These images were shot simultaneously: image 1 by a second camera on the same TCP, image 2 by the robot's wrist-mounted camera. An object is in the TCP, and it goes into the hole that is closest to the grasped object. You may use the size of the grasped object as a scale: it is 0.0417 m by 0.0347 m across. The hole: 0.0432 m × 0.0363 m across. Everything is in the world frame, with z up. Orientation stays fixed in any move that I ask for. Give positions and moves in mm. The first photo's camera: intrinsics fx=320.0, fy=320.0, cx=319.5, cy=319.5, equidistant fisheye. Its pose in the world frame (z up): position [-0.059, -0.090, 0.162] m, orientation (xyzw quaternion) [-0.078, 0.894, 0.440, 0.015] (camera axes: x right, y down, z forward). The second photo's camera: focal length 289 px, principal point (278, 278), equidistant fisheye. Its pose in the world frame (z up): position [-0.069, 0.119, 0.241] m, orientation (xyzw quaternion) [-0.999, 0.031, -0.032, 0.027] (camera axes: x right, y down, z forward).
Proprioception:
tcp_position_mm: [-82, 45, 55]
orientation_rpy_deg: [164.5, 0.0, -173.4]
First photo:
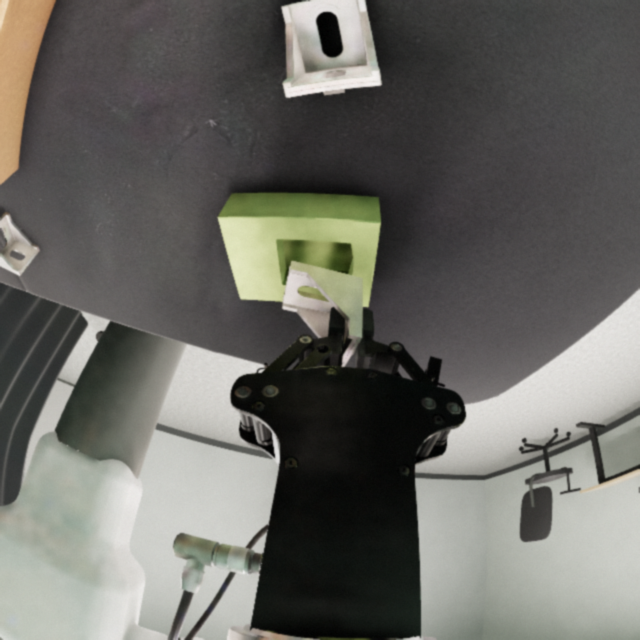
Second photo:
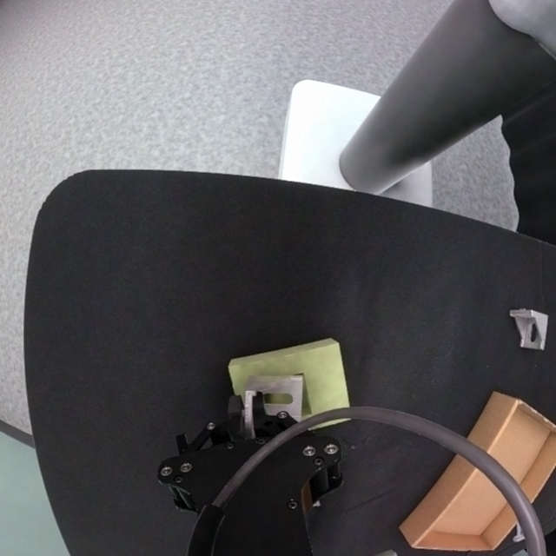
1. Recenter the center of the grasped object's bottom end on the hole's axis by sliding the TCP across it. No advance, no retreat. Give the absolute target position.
[-77, 38, 55]
